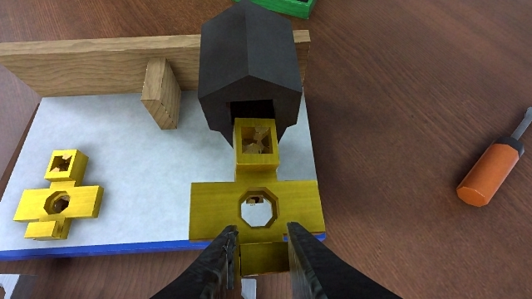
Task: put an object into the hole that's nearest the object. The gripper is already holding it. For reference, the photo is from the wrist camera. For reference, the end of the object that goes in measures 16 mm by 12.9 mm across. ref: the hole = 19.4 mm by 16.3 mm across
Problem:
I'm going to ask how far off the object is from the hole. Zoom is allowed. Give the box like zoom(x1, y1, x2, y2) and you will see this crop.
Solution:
zoom(160, 60, 360, 260)
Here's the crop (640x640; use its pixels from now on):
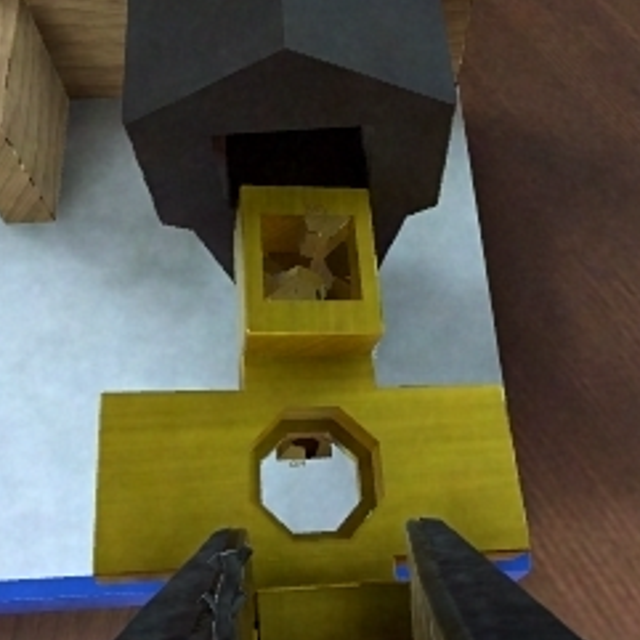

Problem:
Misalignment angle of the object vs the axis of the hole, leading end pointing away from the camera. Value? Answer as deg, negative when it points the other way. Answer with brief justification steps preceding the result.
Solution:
If it were straight, the object would be seen about 58° from end-on
It's seen about 59° from end-on
Its rear end leans 59 - 58 = 1° away from the camera, so its leading end points towards the camera
=> -1

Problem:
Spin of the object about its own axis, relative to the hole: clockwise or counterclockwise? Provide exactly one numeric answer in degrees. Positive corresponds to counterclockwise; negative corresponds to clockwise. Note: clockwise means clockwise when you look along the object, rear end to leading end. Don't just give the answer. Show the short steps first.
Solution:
Across its leading end, its midline runs from (236, 211) to (358, 214)
Matched to the hole, that would run from (237, 217) to (359, 208)
So it's rolled about 10° clockwise
=> -10

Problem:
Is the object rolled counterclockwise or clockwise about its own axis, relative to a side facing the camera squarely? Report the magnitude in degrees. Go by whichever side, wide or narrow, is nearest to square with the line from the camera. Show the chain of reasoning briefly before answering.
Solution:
Across its leading end, its midline runs from (236, 211) to (358, 214)
Square to the camera, that would run from (237, 217) to (359, 209)
So it's rolled about 10° clockwise
=> clockwise, 10°

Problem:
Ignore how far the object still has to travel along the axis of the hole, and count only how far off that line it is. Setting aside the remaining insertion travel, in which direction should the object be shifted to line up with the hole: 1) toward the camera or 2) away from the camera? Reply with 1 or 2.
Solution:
1

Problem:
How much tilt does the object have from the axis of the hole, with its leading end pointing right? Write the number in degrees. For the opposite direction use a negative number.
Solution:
-1

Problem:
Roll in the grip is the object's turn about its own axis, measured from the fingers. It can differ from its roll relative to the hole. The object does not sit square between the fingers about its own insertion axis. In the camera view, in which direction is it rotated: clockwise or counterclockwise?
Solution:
Clockwise

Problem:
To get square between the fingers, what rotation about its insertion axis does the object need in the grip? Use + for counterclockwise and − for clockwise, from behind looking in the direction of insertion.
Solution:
11°

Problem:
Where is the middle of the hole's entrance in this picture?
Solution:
(295, 169)

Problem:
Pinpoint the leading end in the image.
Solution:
(298, 213)

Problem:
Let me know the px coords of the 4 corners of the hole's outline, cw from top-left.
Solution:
(210, 135), (373, 125), (369, 199), (227, 208)

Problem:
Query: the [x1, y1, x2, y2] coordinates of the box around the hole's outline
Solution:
[210, 125, 373, 208]

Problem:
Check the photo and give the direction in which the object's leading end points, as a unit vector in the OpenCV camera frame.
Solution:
[-0.08, -0.89, 0.44]

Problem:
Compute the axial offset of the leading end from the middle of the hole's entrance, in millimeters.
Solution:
3.3 mm

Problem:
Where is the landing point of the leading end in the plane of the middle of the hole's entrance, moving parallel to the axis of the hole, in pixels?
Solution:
(297, 191)

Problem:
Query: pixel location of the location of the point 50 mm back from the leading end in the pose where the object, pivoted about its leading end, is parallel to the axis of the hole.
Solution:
(323, 622)

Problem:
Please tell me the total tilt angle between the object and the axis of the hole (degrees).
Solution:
1°
